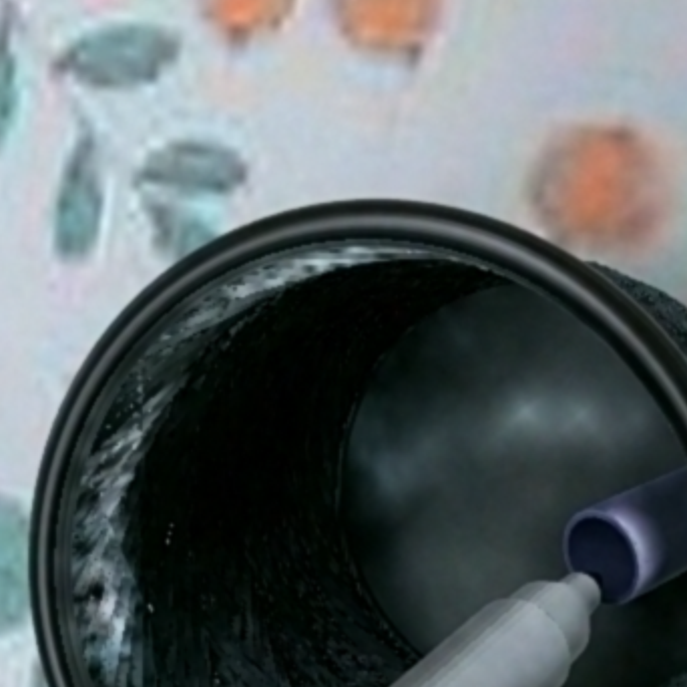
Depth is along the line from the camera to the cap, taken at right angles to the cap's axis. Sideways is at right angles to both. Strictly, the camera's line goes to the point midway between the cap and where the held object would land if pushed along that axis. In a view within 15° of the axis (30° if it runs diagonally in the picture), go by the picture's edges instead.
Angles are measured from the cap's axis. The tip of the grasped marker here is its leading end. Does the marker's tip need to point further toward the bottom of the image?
Yes
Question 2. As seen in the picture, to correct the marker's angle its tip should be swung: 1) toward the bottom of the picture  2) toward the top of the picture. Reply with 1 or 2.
1
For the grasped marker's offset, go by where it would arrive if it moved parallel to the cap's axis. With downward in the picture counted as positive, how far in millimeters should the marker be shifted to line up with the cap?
-2 mm
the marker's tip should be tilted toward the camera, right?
yes
